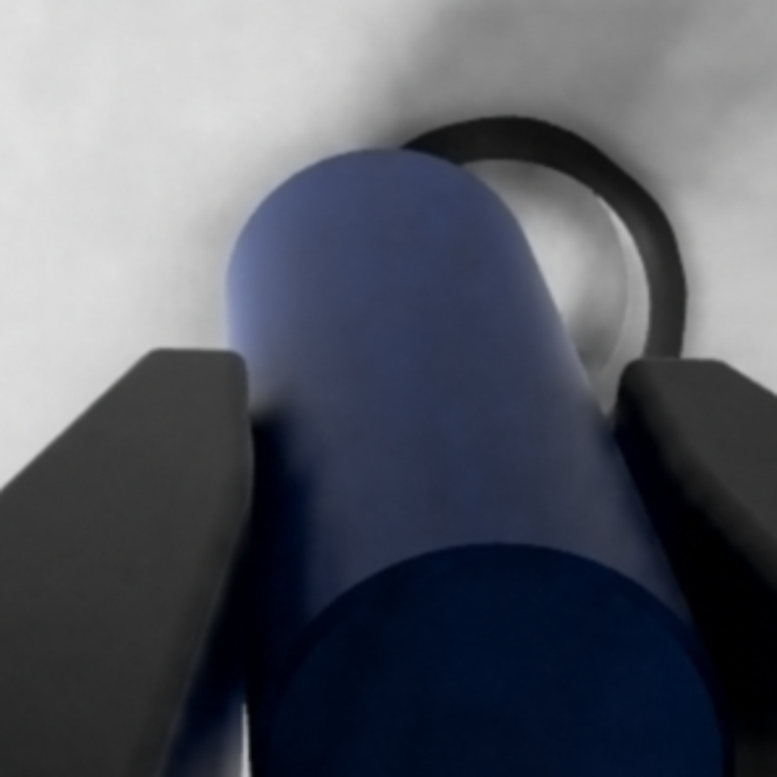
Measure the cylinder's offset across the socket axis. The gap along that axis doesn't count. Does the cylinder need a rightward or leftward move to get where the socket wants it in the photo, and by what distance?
Rightward, 7.2 mm
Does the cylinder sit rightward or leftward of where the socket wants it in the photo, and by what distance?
Leftward, 7.2 mm
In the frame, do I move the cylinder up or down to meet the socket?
down
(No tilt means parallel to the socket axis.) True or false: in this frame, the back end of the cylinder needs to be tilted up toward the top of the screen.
True
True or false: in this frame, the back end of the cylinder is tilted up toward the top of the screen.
False
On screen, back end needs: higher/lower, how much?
Higher, 8°
